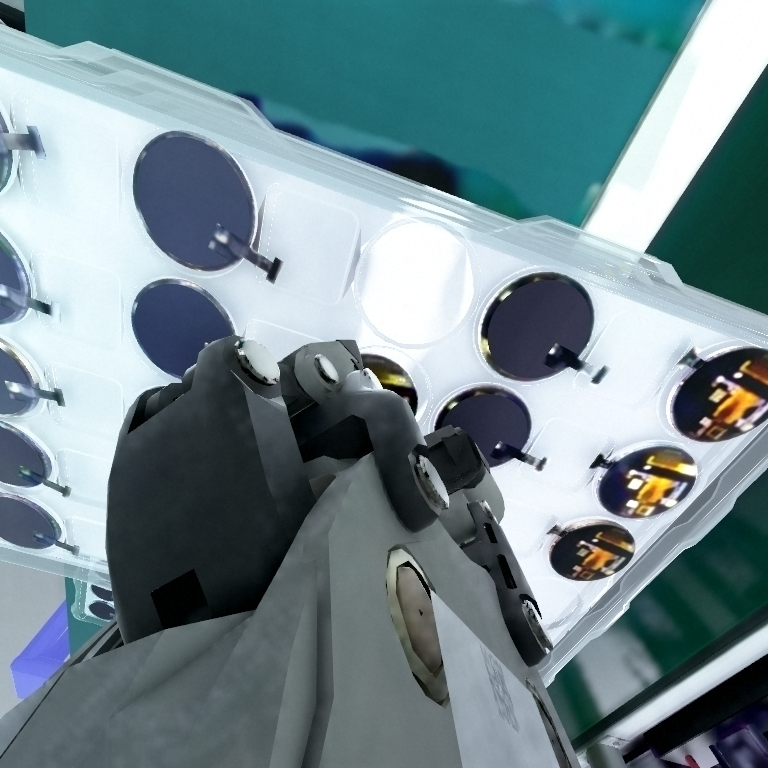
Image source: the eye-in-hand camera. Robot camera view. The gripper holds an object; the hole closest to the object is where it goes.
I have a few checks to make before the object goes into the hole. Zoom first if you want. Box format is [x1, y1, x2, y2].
[270, 290, 470, 490]
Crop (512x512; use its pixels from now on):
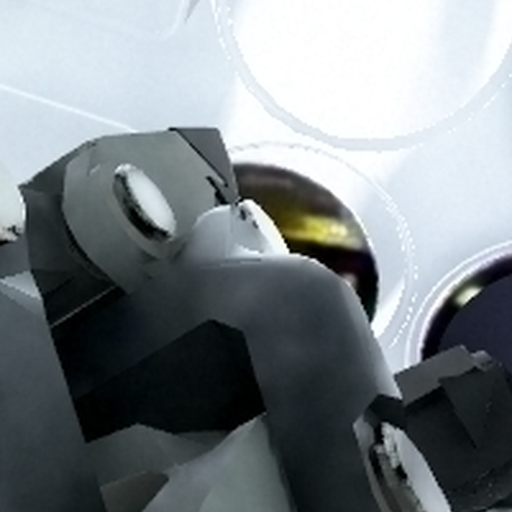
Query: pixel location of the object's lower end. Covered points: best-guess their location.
(245, 285)
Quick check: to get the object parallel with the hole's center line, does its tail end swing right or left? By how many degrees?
left, 3.3°
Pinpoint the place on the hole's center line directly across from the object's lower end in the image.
(273, 291)
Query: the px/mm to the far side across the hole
5.0
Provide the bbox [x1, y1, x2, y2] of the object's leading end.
[113, 156, 377, 398]
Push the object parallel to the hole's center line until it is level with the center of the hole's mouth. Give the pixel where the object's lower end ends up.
(248, 271)
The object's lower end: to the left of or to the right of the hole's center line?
left
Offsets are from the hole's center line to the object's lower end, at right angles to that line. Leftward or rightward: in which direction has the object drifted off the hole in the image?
Leftward
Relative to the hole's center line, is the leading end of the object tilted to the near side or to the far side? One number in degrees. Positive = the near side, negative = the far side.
-1.2
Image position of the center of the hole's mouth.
(275, 277)
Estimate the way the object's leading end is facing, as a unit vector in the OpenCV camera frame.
[-0.01, -0.37, 0.93]
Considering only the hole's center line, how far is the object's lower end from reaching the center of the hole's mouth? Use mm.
5.7 mm
